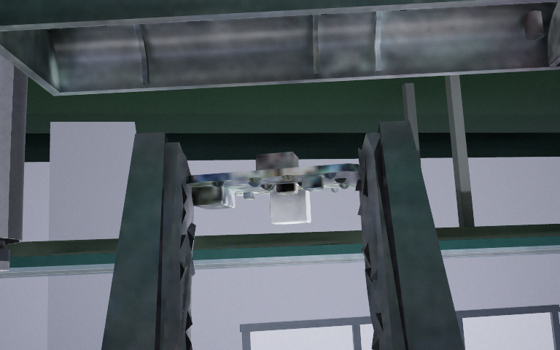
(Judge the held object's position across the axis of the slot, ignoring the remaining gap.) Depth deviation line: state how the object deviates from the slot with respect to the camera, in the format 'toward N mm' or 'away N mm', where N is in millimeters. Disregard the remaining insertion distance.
away 5.1 mm

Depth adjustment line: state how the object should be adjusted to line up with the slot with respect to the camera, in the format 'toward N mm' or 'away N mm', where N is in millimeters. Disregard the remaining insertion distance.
toward 5.1 mm

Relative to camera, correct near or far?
Near

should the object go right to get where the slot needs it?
yes

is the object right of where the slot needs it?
no

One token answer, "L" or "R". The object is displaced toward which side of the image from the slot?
L
